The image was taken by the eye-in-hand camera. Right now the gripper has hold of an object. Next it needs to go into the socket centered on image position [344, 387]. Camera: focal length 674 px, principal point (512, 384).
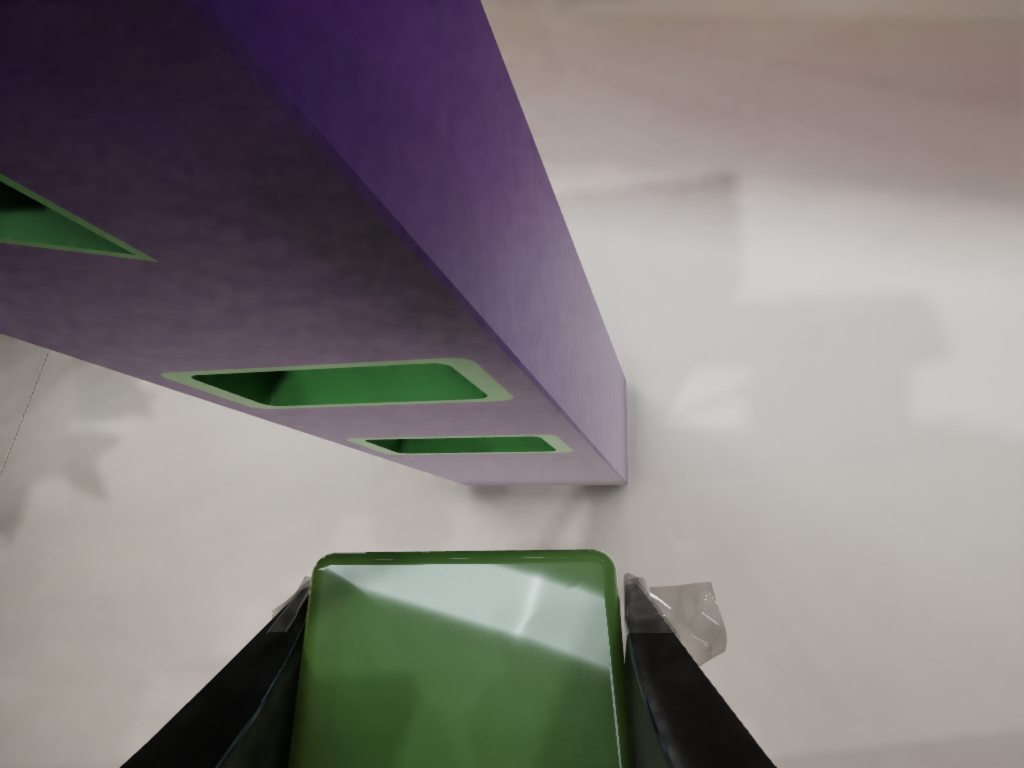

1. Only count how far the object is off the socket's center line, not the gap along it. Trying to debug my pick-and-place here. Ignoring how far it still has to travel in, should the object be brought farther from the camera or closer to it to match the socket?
Farther
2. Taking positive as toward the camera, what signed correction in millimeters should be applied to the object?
-7.1 mm
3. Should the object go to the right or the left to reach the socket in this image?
The left
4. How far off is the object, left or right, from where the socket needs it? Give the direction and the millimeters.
22.0 mm right
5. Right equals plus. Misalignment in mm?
22.0 mm
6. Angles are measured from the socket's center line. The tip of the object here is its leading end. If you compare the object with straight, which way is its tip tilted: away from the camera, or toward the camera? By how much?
Away from the camera, 13 degrees
